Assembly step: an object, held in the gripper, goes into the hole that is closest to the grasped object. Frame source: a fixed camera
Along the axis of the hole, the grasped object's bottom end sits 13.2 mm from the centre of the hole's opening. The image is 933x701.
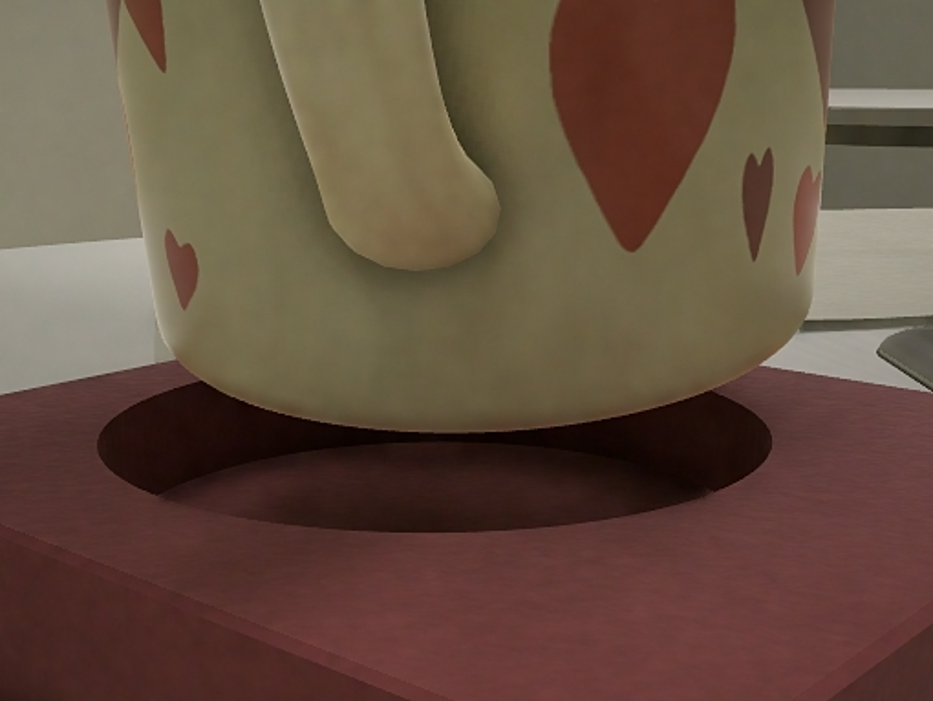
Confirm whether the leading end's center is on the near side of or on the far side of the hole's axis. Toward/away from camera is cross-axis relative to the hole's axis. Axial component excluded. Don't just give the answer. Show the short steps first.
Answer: Leading end at (484, 307), hole at (436, 423)
Gap along the axis ≈ 13.2 mm
Pushed straight in, it lands at (483, 409)
Its miss has a component of 13.6 px to the far side
Scale that way ≈ 2.01 px/mm
Offset = 13.6 / 2.01 = 6.8 mm
Final answer: far side

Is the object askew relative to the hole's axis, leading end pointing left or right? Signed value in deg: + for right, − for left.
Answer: 3

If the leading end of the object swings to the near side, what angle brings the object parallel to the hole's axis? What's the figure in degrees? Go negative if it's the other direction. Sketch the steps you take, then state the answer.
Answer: If it were straight, the object would be seen about 80° from end-on
It's seen about 70° from end-on
Its upper end leans 80 - 70 = 10° to the near side, so its leading end points to the far side
Final answer: 10
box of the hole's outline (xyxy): [97, 354, 772, 532]
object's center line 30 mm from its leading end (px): (473, 64)
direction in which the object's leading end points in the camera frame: [0.05, 0.90, 0.43]
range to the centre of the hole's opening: 17.2 cm
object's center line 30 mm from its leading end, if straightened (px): (485, 60)
